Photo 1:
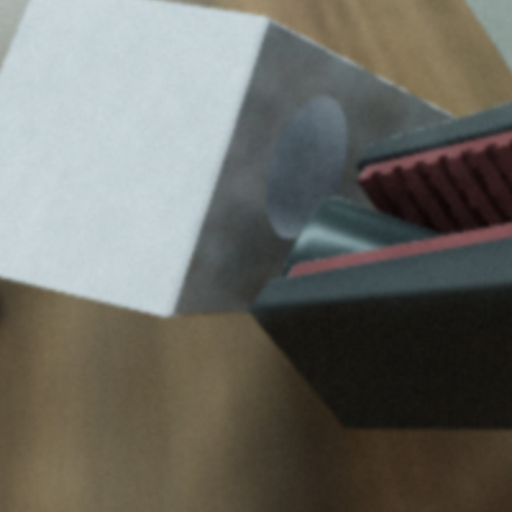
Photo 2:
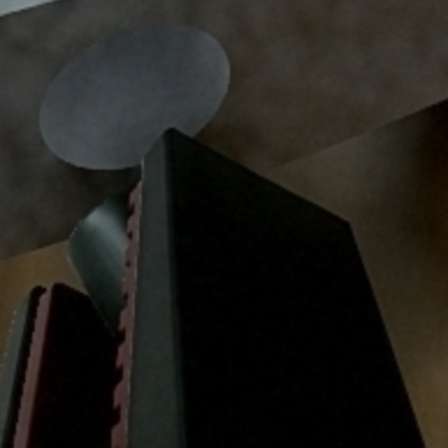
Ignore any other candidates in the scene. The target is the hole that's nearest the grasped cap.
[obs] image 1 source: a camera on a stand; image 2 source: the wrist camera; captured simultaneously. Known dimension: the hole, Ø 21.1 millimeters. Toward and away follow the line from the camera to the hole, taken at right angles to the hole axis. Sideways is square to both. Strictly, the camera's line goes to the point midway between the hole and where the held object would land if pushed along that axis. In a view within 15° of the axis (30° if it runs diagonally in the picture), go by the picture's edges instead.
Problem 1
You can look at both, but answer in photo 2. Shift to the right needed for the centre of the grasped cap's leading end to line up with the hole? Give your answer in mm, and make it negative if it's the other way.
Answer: 5.6
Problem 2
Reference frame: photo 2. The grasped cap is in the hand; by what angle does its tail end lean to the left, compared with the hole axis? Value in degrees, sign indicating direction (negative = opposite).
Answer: -6
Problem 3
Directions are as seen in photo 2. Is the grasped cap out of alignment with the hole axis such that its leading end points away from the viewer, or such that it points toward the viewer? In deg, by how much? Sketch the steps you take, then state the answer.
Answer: Leading end at (135, 221)
10 mm back along its center line: (180, 294)
If it were straight, that would be at (168, 294)
The difference has a component of 5.8 px away from the viewer
At about 4.51 px/mm, that's 5.8 / 4.51 = 1.3 mm
Its tail end leans asin(1.3 / 10) = 7° that way, so its leading end points toward the viewer
So: 7 degrees toward
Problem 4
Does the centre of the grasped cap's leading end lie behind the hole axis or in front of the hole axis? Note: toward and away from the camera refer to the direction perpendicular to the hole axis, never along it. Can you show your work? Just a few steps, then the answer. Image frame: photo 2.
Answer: Photo 2: leading end at (135, 221), hole at (137, 101)
Photo 1: leading end at (311, 255), hole at (309, 166)
Let g be the gap along the axis, d the offset away from photo 2's camera, and s the offset to the right in photo 2
s ≈ -5.6 mm
In photo 2 it looks 11.9 mm out along the axis: 0.76 g + 0.65 d + 0.03 s = 11.9
In photo 1 it looks 11.7 mm across the axis (down is positive): 0.99 d - 0.14 s = 11.7
Solving: g = 6.4 mm, d = 11.0 mm
So: behind
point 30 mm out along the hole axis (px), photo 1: (496, 201)
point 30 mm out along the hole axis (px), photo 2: (258, 338)
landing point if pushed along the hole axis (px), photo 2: (116, 179)
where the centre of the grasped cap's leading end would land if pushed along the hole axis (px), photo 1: (272, 246)
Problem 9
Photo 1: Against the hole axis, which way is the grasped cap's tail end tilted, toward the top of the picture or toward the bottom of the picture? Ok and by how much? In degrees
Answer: 6 degrees down
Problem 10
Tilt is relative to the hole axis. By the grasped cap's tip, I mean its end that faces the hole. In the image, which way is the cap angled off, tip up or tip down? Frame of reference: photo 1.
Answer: Tip up
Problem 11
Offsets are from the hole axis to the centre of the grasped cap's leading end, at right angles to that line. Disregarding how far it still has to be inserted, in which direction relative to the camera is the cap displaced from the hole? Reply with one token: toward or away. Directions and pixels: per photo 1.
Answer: toward
